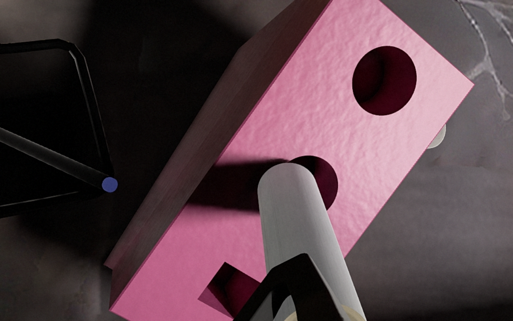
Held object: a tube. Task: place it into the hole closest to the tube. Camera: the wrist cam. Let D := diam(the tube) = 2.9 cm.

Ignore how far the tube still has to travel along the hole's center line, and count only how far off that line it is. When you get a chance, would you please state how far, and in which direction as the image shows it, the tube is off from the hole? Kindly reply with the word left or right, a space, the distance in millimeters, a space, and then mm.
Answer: left 10.7 mm
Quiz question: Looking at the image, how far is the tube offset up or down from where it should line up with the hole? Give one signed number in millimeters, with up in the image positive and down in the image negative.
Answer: +1.0 mm
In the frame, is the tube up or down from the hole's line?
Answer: It's up from the line in the frame.
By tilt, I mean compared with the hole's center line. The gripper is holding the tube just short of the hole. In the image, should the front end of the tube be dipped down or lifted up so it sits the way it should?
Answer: down
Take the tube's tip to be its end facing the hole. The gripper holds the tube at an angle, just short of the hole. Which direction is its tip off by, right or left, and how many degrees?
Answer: Right, 9 degrees
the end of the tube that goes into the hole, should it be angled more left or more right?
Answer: left
